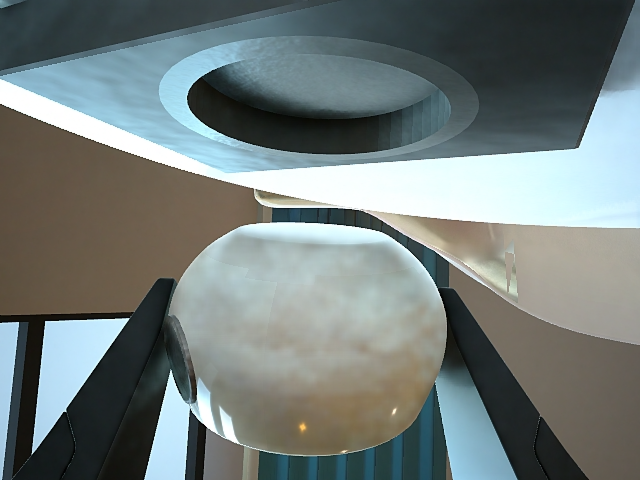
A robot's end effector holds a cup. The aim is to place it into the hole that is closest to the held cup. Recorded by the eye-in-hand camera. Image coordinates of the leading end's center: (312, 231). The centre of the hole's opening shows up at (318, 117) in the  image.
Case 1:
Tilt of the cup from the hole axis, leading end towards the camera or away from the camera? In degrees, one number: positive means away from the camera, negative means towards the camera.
-14
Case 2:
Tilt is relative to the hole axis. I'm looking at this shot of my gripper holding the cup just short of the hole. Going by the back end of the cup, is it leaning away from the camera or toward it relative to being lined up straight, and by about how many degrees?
Away from the camera, 14°
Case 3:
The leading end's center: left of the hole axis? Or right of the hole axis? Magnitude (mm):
0 mm
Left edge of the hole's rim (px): (191, 111)
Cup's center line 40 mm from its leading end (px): (305, 387)
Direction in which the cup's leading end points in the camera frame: [0.05, -0.99, -0.15]
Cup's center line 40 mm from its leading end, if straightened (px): (305, 402)
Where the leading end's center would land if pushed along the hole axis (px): (317, 117)
